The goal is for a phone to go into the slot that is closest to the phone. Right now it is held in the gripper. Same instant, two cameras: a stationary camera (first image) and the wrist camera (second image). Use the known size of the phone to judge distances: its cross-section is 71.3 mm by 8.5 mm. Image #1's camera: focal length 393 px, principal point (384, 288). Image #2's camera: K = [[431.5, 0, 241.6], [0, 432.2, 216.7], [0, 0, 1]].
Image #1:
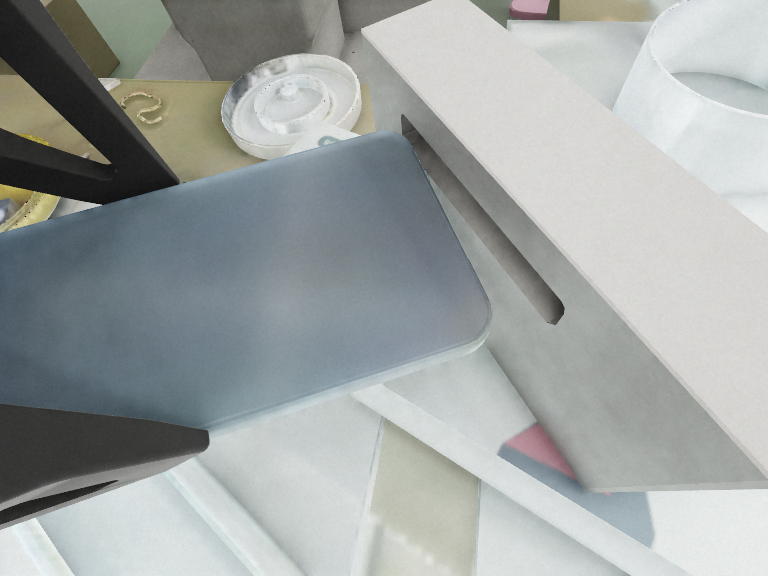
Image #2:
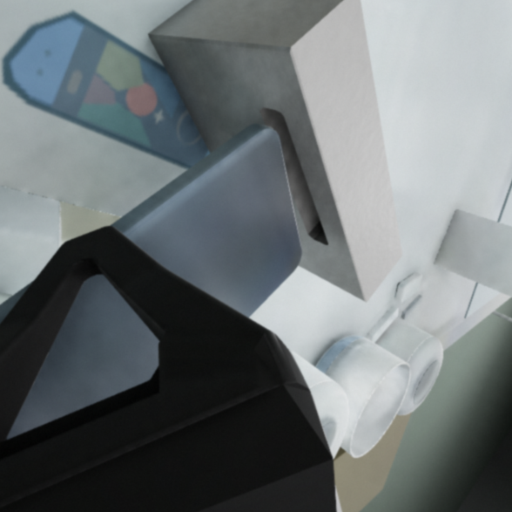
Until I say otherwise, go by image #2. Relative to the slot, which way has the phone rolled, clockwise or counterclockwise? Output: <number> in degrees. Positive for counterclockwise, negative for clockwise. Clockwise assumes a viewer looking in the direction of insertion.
-1
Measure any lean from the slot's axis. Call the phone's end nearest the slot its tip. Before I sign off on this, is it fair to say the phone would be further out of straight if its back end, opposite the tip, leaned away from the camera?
No
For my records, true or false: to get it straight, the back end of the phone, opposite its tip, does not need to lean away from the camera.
False
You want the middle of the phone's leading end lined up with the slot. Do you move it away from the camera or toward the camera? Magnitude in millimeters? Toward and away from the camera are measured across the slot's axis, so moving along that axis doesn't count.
toward, 0.3 mm
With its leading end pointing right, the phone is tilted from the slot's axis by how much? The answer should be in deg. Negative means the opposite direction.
+5
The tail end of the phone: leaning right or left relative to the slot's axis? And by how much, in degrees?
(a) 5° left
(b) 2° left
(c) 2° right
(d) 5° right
a
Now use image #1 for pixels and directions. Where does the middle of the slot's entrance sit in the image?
(467, 207)
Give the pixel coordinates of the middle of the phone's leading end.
(445, 219)
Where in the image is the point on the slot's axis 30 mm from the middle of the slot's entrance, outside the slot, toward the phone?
(367, 256)
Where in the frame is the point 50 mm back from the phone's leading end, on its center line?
(261, 273)
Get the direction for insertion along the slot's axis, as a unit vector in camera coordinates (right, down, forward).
[0.89, -0.45, 0.13]
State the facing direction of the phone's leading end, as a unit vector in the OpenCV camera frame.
[0.95, -0.29, 0.09]
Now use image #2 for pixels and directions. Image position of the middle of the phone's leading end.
(286, 195)
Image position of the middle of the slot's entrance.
(297, 184)
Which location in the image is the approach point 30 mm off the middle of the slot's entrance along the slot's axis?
(249, 236)
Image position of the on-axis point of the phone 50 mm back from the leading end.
(195, 275)
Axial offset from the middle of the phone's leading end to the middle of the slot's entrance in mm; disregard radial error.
6.8 mm
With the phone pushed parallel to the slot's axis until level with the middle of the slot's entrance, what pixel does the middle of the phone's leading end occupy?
(296, 184)
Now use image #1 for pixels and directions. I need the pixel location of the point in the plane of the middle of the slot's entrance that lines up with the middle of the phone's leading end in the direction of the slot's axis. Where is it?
(467, 208)
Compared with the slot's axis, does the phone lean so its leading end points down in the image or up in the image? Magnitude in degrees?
down, 9°
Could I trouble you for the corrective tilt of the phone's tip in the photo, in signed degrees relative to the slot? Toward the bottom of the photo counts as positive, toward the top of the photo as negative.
-9°
